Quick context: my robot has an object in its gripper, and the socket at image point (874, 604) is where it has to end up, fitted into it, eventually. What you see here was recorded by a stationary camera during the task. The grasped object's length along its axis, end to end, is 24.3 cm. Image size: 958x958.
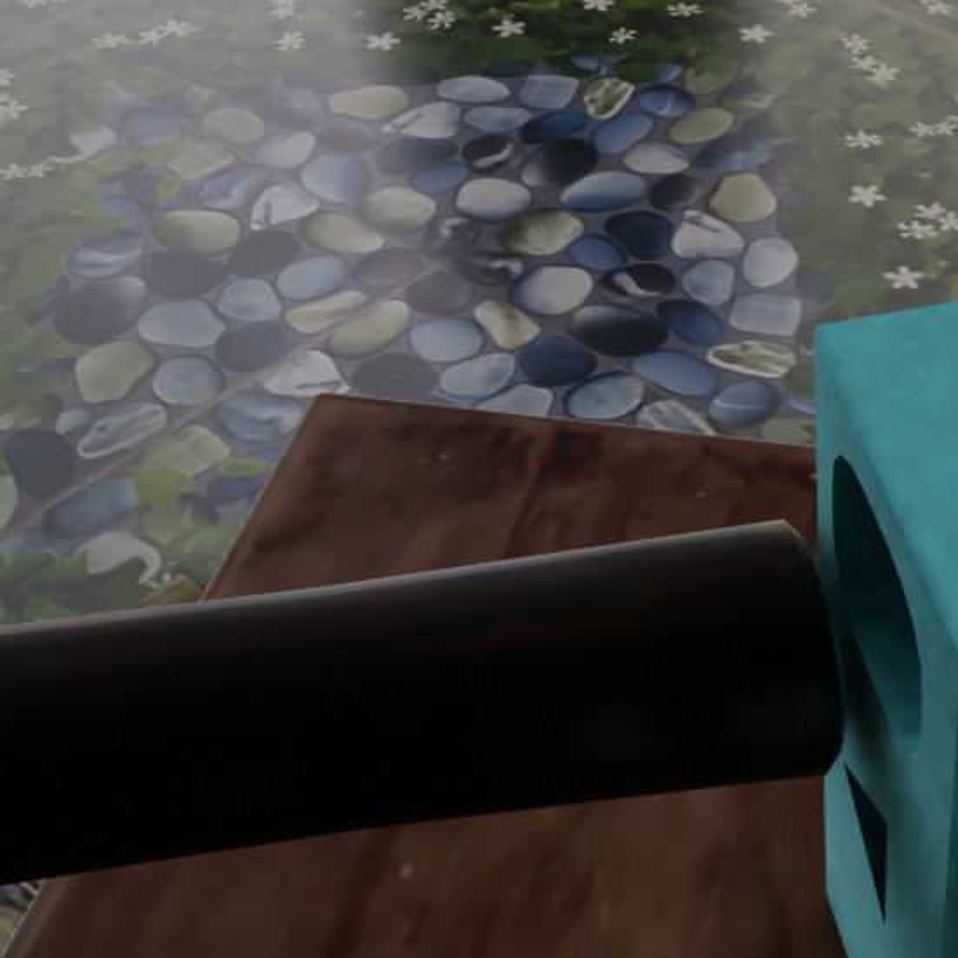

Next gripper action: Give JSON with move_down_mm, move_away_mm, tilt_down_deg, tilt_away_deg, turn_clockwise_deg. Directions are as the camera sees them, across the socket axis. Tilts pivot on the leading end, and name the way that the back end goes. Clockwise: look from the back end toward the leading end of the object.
{"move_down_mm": -2.9, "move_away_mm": -19.8, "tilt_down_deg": 4, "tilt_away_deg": 0, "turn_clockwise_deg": 0}

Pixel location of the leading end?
(819, 644)

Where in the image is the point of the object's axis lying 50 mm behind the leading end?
(355, 706)

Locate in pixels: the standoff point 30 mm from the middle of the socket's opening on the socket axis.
(575, 667)

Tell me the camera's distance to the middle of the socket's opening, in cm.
16.2 cm

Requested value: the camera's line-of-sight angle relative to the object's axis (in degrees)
80 degrees

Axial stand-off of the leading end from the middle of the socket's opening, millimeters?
2.8 mm

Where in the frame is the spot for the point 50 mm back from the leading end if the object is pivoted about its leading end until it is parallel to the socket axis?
(362, 741)

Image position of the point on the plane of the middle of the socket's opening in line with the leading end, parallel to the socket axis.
(843, 639)

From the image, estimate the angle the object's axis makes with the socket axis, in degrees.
4 degrees

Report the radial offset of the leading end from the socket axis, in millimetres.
20.0 mm
